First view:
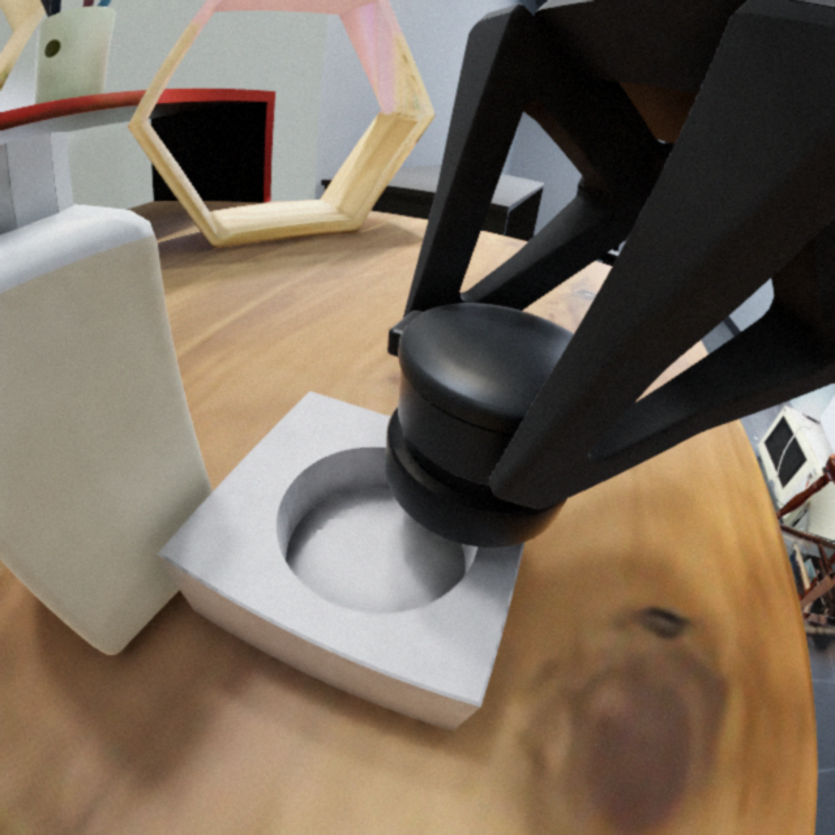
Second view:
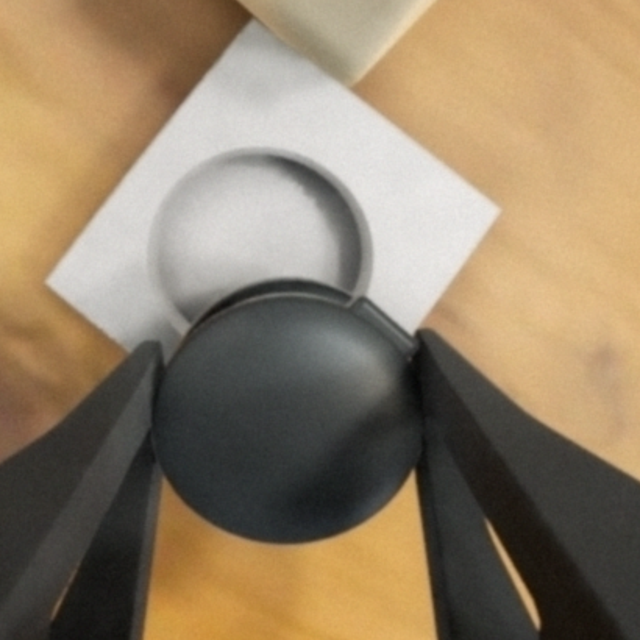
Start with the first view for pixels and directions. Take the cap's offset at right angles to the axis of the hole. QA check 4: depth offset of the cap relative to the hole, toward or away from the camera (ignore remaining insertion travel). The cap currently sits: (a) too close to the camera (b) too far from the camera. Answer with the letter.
b
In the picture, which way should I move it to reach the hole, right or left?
left
